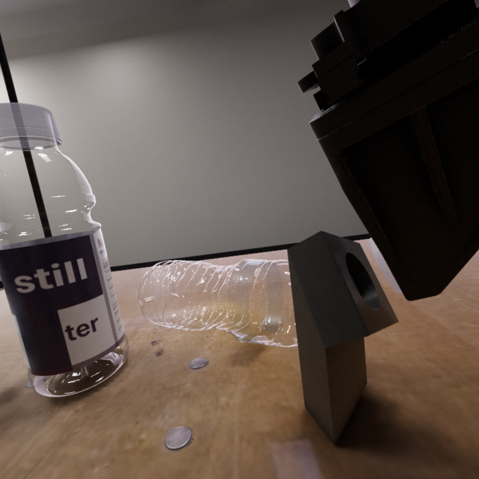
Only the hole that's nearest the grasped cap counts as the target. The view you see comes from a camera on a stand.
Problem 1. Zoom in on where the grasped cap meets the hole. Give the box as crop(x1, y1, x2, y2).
crop(320, 220, 460, 360)
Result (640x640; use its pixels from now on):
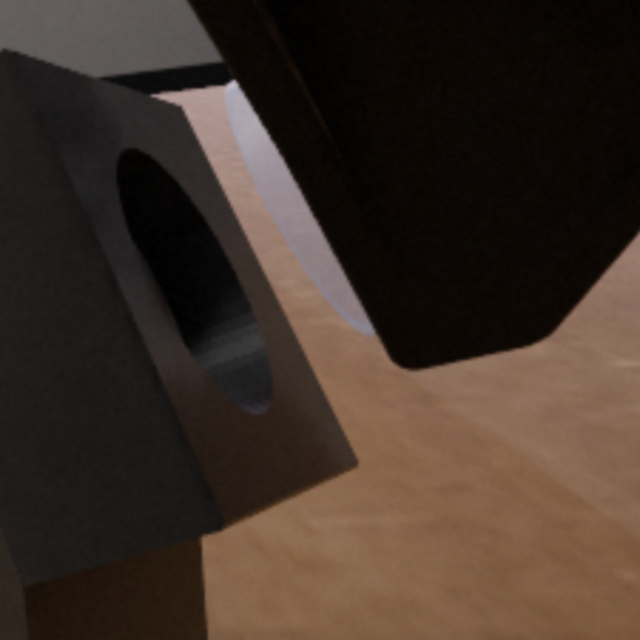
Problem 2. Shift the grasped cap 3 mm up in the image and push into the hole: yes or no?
No. That move goes the wrong way. Shift the grasped cap 3 mm down in the image. Then push it straight in.
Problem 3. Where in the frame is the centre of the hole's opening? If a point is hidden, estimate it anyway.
(195, 275)
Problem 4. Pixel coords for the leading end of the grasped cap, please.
(301, 204)
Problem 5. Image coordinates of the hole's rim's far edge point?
(229, 260)
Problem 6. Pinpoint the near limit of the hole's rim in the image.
(155, 293)
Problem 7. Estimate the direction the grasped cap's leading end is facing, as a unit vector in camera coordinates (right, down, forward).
[-0.70, 0.46, 0.55]
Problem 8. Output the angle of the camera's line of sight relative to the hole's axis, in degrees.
74°
